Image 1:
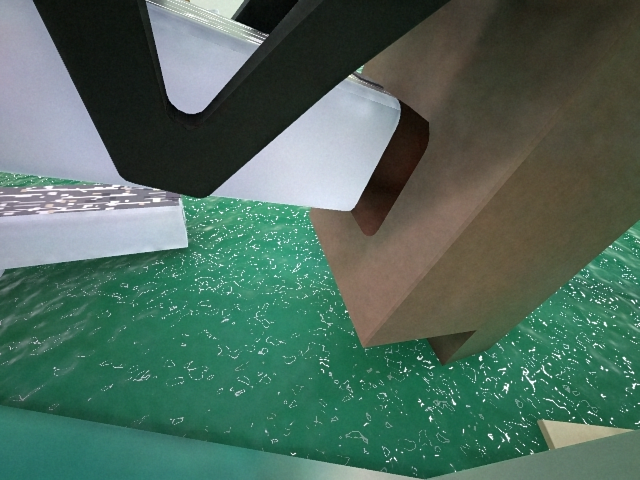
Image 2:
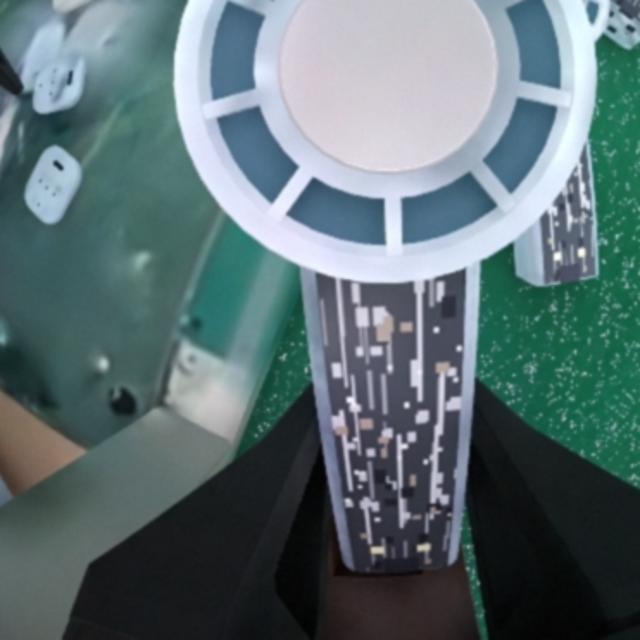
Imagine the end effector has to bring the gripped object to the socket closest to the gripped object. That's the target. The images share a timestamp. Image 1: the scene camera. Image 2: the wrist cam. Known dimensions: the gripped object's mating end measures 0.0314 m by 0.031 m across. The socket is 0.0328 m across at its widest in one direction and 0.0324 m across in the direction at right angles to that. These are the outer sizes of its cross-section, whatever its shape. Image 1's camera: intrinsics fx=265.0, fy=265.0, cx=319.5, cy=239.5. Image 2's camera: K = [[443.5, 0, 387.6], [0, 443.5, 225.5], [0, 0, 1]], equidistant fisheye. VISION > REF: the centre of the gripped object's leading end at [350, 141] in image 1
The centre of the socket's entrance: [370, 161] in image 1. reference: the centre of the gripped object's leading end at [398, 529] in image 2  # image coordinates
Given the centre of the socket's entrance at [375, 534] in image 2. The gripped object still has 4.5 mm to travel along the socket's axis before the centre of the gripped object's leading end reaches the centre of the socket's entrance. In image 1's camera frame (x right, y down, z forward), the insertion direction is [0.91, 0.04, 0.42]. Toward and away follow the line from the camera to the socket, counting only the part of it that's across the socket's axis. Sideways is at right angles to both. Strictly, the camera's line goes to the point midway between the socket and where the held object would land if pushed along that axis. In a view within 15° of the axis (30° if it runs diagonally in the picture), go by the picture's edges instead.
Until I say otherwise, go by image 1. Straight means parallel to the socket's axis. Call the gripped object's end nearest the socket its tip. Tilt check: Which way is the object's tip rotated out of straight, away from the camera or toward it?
The tip is rotated 2° away from the camera.
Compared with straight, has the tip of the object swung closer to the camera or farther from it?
farther
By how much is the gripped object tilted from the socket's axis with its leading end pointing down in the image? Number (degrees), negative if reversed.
1
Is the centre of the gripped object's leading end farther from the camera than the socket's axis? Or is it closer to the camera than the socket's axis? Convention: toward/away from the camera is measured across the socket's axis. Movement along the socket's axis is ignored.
farther
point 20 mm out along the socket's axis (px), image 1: [303, 147]
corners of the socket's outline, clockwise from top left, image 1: [371, 81], [440, 126], [369, 244], [332, 180]
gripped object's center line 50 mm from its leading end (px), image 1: [138, 85]
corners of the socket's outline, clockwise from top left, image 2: [324, 496], [425, 495], [437, 574], [316, 576]
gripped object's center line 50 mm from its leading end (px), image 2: [393, 398]
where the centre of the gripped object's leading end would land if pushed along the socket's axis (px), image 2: [398, 538]
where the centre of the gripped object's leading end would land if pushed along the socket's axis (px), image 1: [364, 144]
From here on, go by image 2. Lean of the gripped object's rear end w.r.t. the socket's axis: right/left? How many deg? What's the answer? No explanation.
left, 1°
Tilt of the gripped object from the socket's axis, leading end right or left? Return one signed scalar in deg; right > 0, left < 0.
1
